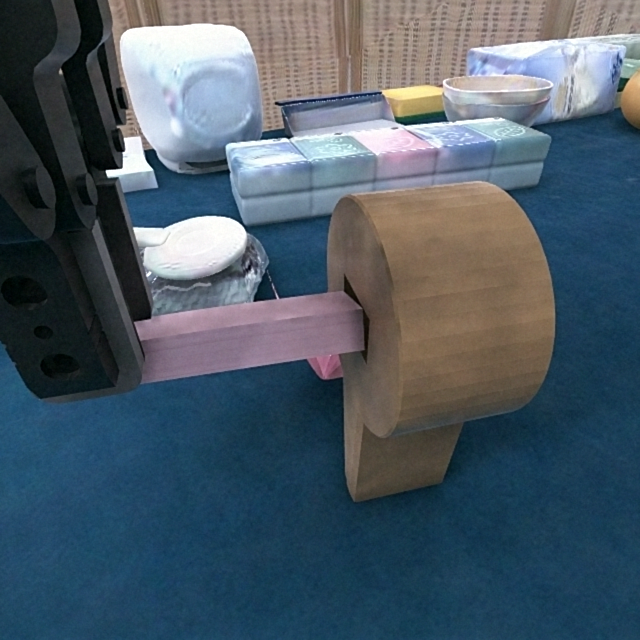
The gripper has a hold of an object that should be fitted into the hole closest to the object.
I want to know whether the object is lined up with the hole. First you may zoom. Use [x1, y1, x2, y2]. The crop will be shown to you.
[100, 170, 400, 470]
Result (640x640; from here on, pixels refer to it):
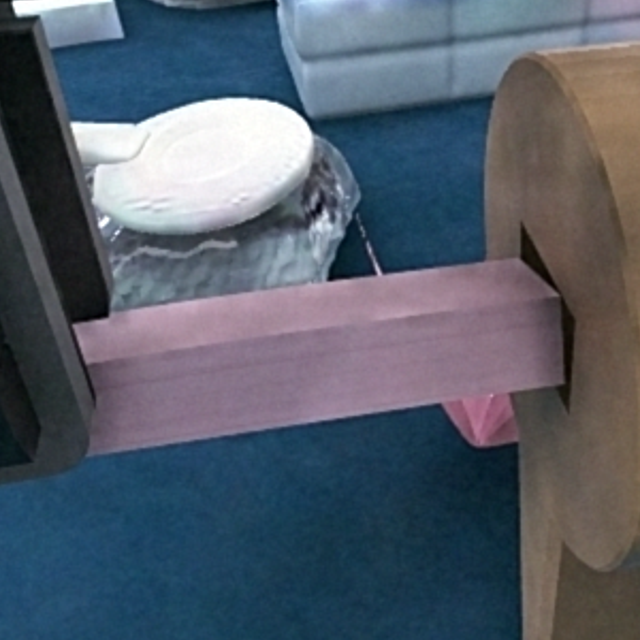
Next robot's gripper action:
Turn the object 19 degrees clockwise, as seen from its tail end. Then guide it straight in.
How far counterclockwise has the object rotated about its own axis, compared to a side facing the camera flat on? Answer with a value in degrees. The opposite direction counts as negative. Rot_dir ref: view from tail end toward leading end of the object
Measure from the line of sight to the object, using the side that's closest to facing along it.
-19
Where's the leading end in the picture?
(539, 316)
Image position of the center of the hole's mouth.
(544, 314)
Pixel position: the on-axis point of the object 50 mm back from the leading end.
(124, 374)
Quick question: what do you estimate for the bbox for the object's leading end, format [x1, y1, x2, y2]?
[518, 257, 564, 383]
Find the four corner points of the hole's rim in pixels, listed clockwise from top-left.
(520, 220), (575, 320), (569, 416), (519, 310)
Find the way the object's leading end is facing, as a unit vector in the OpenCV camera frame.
[0.98, -0.13, 0.17]
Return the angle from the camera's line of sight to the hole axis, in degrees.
75 degrees
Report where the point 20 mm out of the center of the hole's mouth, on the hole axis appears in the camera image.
(385, 338)
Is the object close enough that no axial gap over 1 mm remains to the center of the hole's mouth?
Yes
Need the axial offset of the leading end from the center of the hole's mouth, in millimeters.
1 mm
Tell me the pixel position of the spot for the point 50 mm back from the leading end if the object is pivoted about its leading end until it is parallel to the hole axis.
(125, 380)
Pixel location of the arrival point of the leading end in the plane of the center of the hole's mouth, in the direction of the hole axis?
(543, 316)
